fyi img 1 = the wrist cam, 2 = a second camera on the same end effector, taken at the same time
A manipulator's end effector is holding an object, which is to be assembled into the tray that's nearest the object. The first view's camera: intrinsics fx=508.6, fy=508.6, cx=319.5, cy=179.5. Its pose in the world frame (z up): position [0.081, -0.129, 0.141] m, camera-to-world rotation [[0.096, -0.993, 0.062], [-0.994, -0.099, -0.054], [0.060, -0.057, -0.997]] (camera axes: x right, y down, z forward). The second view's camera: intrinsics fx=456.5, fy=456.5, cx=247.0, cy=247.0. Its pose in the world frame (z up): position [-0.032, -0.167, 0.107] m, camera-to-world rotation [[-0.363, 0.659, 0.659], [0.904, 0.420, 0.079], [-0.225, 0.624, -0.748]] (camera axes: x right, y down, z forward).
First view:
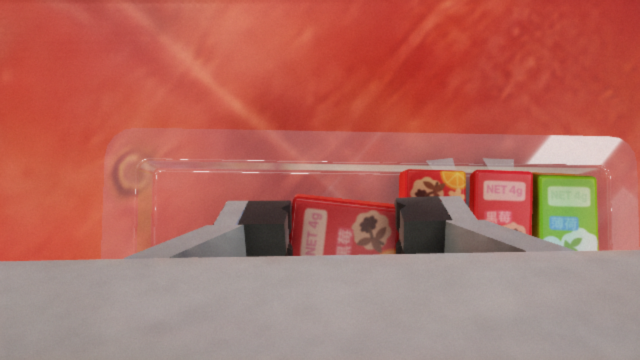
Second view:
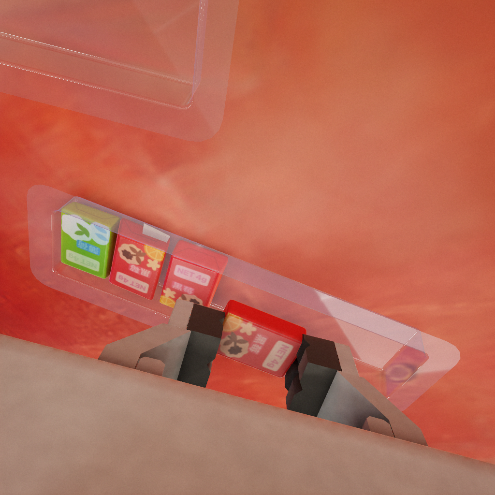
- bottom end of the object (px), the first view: [343, 232]
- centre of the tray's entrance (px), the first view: [379, 220]
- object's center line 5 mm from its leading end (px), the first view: [344, 237]
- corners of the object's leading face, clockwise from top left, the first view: [294, 192], [400, 203], [392, 271], [288, 259]
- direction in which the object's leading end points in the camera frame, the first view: [0.03, -0.13, 0.99]
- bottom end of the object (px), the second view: [257, 331]
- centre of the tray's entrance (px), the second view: [230, 311]
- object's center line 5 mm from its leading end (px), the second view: [256, 342]
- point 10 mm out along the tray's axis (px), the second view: [222, 335]
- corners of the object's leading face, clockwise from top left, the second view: [230, 296], [307, 327], [283, 363], [209, 335]
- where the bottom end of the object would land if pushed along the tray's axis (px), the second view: [261, 317]
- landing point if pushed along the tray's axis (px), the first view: [341, 231]
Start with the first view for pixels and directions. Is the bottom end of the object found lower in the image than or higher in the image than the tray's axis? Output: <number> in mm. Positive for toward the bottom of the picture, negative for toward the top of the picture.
3
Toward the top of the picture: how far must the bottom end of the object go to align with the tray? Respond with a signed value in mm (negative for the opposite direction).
3
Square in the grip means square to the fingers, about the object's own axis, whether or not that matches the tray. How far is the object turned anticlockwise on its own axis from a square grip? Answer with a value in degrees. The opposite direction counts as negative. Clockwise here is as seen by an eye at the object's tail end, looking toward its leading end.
-7
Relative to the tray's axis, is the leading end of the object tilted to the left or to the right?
right
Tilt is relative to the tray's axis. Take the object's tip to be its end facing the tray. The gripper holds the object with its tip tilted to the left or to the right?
The tip is tilted to the right.
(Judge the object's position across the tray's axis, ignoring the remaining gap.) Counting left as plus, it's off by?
10 mm
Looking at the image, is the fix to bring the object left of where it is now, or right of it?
The fix is to bring it right.
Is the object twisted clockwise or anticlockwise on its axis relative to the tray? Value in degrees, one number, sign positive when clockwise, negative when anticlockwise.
5
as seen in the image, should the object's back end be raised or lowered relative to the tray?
it should be raised.
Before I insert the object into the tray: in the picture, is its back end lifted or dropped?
Dropped
